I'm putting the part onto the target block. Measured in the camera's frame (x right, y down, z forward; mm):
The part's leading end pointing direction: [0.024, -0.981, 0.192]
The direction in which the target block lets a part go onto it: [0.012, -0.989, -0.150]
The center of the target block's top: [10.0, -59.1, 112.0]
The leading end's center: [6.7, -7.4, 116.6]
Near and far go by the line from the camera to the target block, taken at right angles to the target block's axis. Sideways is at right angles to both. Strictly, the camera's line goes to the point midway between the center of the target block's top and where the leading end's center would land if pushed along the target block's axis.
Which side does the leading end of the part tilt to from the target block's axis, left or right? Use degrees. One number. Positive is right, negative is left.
-1
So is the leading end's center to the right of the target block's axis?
No
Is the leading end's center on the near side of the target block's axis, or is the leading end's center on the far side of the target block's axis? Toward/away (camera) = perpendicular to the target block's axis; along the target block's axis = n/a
Near side
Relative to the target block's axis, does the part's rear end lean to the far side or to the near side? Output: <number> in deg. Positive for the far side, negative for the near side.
-20
